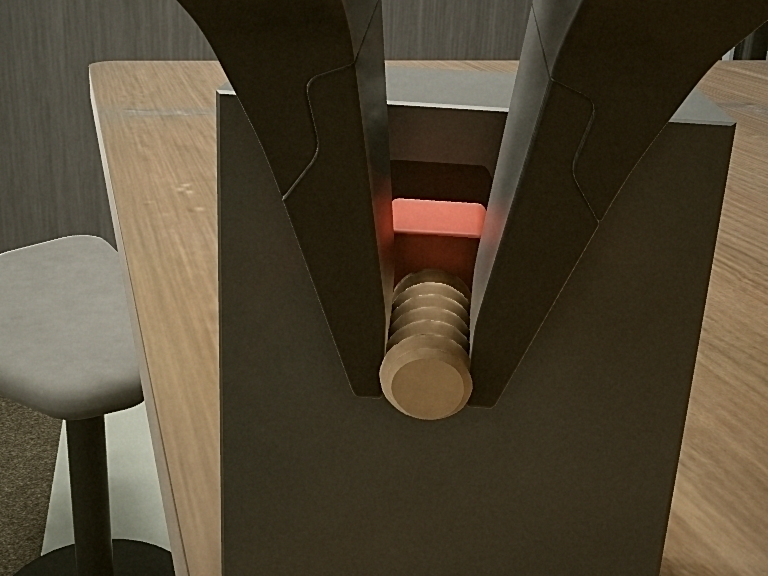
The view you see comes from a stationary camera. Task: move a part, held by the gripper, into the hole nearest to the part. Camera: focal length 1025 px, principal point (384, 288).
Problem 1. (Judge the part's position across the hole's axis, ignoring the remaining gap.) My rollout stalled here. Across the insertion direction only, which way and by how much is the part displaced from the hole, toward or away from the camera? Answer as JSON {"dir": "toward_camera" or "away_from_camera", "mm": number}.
{"dir": "away_from_camera", "mm": 2.5}
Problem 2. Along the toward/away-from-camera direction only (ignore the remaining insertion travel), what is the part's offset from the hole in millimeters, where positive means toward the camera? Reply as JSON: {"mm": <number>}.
{"mm": -2.5}
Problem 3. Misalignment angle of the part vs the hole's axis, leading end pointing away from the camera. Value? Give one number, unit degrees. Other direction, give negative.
-7.9
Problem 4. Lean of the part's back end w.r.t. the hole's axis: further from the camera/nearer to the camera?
further
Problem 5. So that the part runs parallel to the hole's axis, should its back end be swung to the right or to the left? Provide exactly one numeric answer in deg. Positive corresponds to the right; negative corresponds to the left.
-1.2
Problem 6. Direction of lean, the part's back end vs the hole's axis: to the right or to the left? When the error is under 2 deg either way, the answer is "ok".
ok
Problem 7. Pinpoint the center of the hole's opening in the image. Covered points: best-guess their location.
(431, 243)
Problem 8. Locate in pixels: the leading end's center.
(433, 267)
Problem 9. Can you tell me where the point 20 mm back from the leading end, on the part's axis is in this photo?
(429, 331)
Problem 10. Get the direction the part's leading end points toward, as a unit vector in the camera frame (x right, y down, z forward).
[0.08, -0.48, 0.87]
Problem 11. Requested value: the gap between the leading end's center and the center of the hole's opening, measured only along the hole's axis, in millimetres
4.5 mm
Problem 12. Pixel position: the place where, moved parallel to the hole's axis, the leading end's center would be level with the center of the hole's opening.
(435, 258)
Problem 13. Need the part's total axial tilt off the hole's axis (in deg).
8.0 deg
